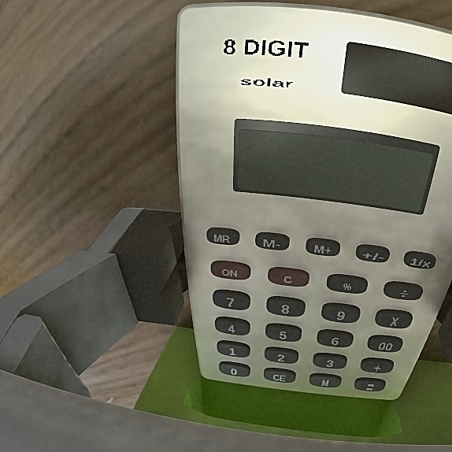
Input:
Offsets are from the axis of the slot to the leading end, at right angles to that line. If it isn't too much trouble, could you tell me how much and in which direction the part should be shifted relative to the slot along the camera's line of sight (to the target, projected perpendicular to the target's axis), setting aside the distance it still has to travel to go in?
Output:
4 mm toward the camera
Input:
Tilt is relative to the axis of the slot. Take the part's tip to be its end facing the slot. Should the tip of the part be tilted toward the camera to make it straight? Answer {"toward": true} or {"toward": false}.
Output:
{"toward": true}
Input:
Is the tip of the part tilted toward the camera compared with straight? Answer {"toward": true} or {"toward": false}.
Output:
{"toward": false}
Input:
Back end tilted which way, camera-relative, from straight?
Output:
Toward the camera.
